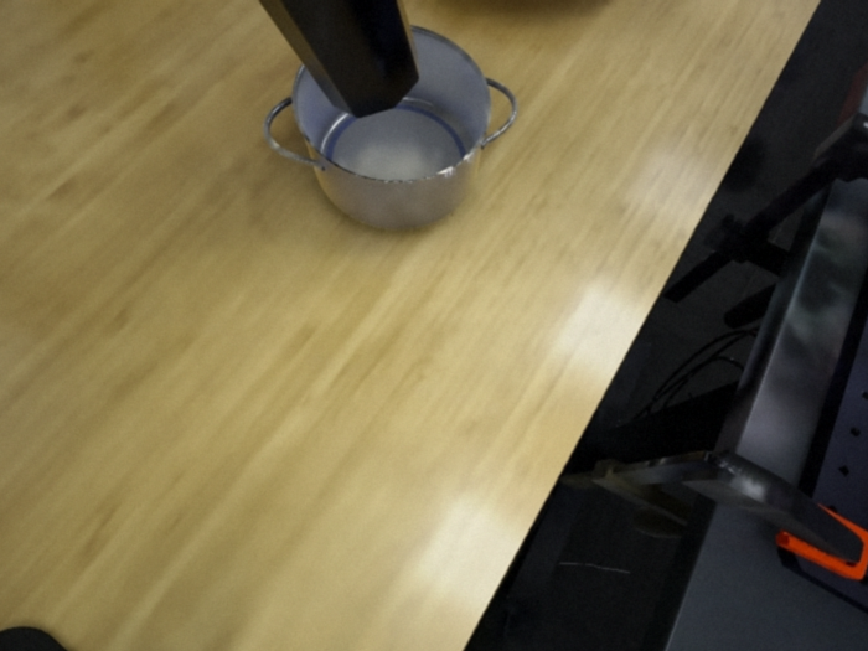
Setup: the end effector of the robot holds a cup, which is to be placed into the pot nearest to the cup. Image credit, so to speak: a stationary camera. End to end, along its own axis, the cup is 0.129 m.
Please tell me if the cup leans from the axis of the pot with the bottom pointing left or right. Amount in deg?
Right, 18.7 degrees

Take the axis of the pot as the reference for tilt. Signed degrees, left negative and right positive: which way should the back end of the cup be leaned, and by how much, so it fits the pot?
+18.7°

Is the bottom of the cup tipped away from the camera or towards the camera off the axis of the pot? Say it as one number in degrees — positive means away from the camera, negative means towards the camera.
-5.5

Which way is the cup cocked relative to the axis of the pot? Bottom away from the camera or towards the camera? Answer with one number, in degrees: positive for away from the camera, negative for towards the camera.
-5.5

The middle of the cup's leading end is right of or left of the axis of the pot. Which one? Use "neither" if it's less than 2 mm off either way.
Left

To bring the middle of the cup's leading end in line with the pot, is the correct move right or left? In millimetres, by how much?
Right, 9.8 mm

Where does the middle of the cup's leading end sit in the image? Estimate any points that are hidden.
[375, 80]

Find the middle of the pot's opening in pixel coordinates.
[393, 97]

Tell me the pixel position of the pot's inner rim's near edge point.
[401, 180]

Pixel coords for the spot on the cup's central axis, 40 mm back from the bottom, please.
[341, 8]

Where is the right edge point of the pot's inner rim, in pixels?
[488, 96]

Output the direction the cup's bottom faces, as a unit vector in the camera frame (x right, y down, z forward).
[0.24, 0.32, 0.92]

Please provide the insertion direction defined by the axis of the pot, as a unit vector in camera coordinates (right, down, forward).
[-0.09, 0.28, 0.96]

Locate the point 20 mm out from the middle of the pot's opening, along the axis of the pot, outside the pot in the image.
[392, 68]

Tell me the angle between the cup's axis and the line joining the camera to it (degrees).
54.8 degrees

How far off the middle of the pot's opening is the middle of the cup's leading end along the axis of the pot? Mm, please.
12.5 mm

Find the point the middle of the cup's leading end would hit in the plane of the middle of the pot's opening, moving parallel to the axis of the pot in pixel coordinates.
[377, 98]
